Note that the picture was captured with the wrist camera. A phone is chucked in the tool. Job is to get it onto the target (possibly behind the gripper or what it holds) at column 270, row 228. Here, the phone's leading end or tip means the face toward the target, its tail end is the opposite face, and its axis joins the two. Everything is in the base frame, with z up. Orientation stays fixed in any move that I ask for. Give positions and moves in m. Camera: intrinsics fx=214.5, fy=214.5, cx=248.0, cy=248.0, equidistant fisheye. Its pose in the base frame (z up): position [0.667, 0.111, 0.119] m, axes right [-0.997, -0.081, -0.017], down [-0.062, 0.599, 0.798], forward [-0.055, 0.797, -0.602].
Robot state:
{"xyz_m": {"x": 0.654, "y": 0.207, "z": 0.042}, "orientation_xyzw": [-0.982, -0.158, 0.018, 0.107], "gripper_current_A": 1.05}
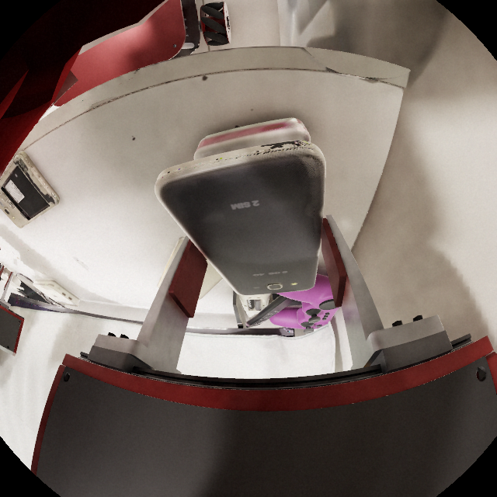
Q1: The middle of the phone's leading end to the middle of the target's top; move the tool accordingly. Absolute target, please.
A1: {"x": 0.644, "y": 0.224, "z": 0.010}
